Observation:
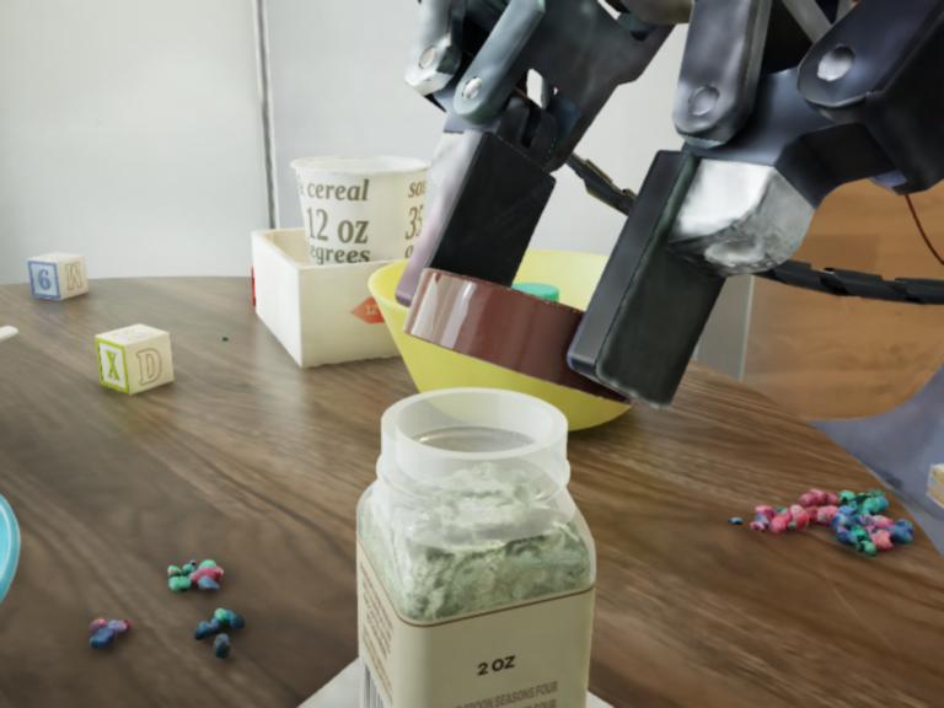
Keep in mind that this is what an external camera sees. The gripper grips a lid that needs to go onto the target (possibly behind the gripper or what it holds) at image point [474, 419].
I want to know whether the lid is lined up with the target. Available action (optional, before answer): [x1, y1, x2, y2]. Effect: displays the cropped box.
[260, 128, 840, 708]
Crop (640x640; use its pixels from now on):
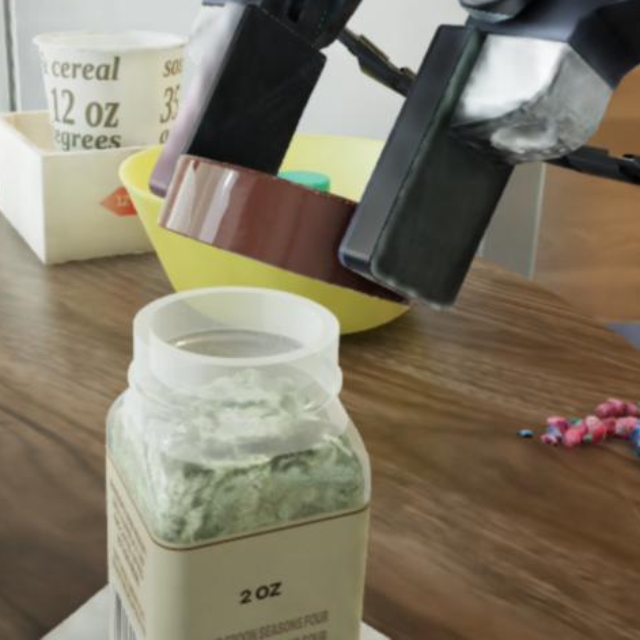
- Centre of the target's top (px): [236, 322]
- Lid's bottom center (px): [285, 265]
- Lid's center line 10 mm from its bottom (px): [303, 207]
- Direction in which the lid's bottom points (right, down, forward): [-0.31, 0.95, 0.03]
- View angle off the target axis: 68°
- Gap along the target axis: 16 mm
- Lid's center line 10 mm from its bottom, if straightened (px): [287, 207]
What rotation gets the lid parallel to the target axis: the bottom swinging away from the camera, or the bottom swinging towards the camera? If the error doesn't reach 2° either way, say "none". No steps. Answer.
Away
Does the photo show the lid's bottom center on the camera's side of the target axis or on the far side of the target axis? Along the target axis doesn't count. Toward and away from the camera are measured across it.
Camera's side
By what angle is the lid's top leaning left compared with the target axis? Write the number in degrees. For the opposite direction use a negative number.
-16
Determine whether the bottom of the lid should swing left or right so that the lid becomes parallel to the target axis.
Right
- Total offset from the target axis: 15 mm
